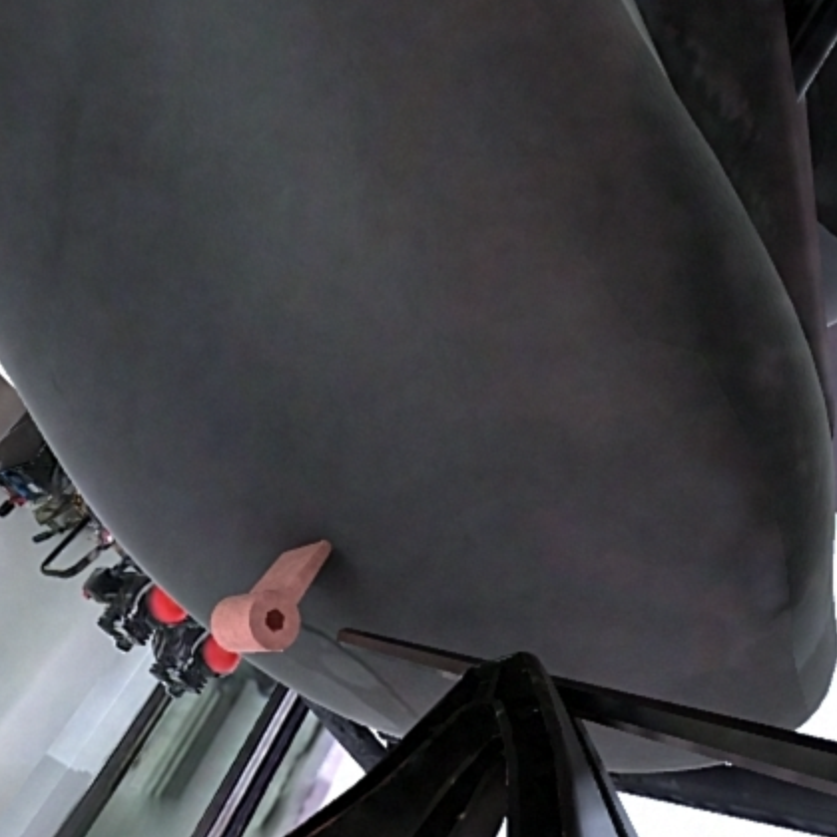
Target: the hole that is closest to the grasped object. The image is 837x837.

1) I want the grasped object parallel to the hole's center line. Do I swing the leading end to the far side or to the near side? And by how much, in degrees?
near side, 14°

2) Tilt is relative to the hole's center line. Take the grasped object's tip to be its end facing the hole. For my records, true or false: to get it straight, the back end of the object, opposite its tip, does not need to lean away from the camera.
False

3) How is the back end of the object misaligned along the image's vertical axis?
Tilted down

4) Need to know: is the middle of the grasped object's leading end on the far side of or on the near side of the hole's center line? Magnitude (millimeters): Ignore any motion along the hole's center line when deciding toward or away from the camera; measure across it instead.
far side, 22.1 mm

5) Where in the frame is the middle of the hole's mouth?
[274, 620]

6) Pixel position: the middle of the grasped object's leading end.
[344, 636]

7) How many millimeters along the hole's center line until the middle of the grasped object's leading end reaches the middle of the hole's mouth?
1.7 mm

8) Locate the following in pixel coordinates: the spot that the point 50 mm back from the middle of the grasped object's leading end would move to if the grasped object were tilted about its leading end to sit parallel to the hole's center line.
[481, 630]
